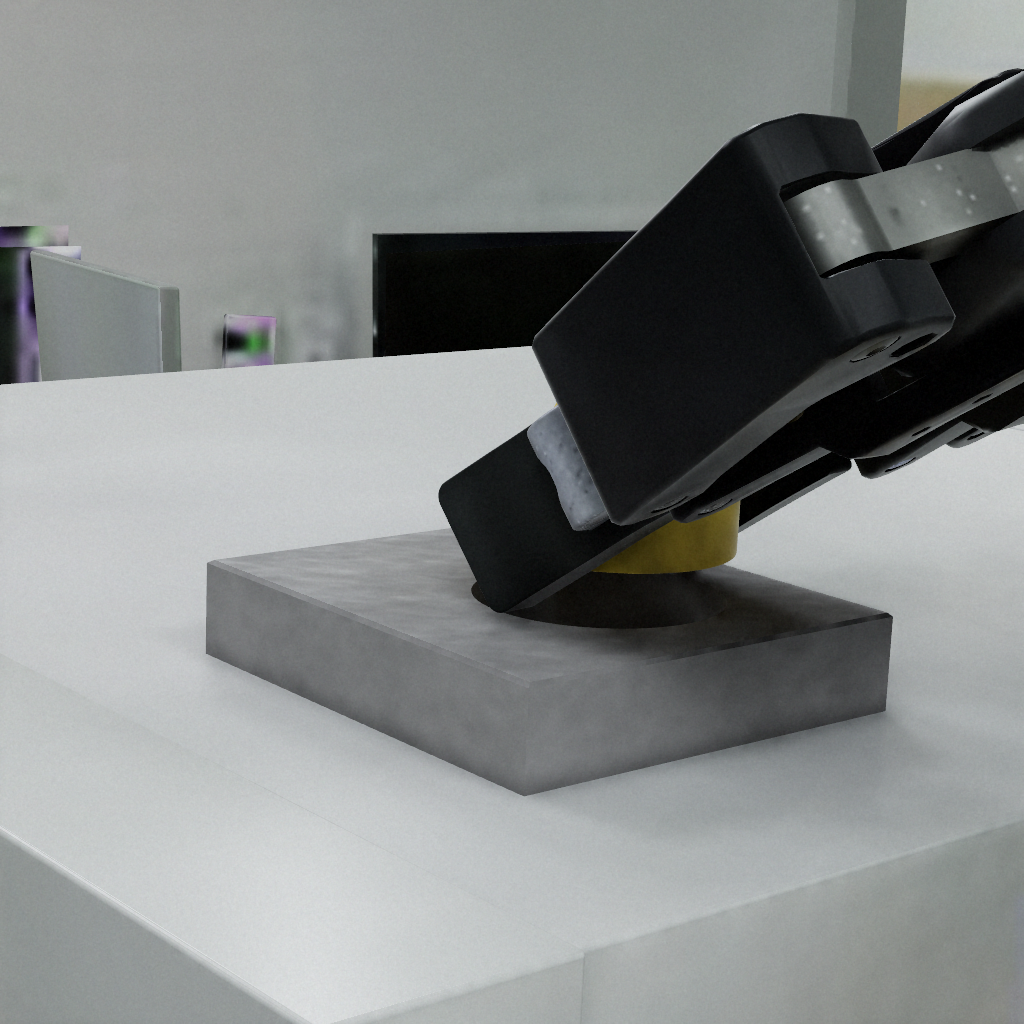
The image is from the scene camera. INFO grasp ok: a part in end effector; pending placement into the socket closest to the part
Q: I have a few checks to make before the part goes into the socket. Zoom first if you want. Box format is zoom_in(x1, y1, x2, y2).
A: zoom_in(360, 310, 880, 830)
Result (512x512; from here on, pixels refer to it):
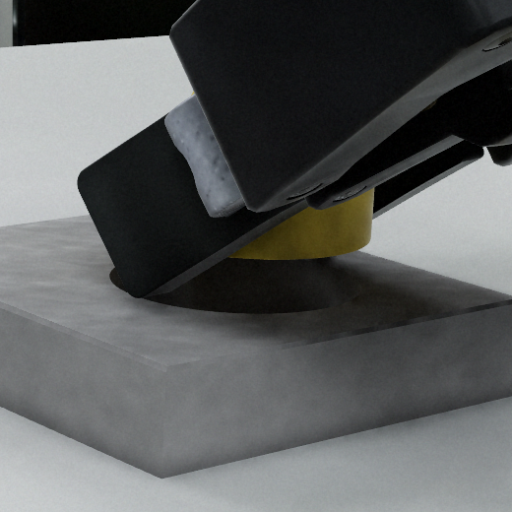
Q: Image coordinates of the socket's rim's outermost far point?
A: [237, 251]
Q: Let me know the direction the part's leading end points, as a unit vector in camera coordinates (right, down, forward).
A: [-0.05, 0.98, 0.20]
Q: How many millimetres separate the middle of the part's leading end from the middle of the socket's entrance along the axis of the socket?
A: 8.2 mm
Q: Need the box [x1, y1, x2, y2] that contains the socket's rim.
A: [110, 250, 361, 313]
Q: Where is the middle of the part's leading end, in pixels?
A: [248, 232]
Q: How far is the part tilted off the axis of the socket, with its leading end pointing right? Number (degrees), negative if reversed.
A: 0
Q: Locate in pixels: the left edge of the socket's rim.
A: [109, 273]
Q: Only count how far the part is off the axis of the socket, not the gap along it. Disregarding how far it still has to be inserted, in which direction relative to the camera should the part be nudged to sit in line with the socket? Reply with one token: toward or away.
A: away
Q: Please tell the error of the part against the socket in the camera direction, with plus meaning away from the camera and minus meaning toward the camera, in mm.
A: -1.0 mm
